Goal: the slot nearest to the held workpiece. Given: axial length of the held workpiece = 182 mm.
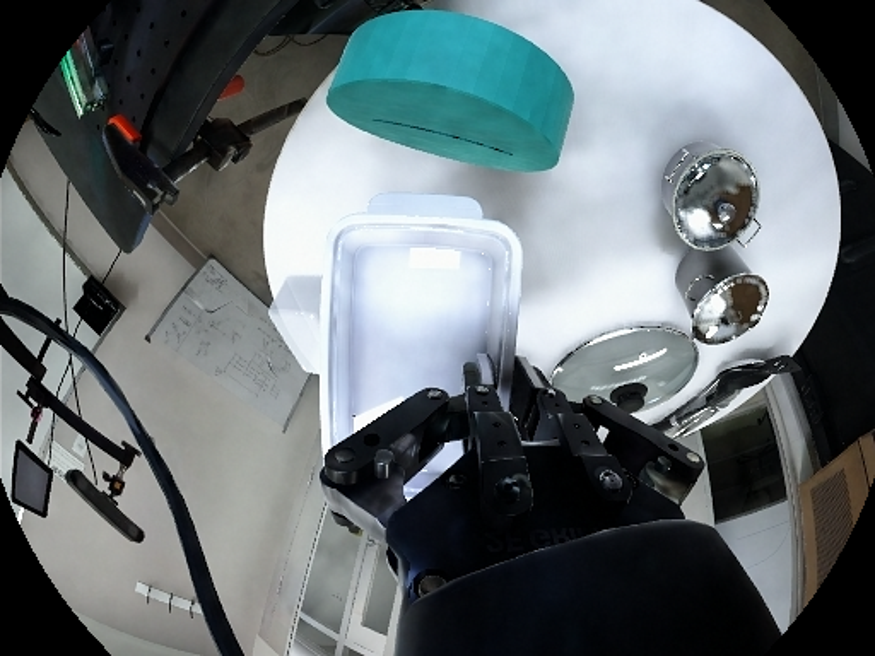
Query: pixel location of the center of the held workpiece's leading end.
(425, 193)
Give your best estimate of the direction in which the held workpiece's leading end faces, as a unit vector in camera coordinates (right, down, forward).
[0.07, -0.99, -0.10]
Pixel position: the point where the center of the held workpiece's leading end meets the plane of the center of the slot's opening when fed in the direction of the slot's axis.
(443, 132)
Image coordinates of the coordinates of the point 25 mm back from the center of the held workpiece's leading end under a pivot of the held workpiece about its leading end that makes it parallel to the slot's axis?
(412, 240)
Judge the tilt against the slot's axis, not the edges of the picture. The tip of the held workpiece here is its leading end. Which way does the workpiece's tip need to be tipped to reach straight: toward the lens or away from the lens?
Toward the lens, by 14°.
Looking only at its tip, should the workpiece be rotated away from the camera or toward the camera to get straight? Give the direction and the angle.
Toward the camera, 14°
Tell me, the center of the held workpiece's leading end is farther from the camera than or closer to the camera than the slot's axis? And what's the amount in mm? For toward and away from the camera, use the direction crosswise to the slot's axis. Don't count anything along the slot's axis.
Unclear from this view: probably between 15 mm closer and 1 mm closer. I'd look again from closer, or from another side.
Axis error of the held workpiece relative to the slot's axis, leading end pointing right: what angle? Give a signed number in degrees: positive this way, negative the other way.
-11
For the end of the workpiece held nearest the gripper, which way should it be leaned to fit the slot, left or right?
left
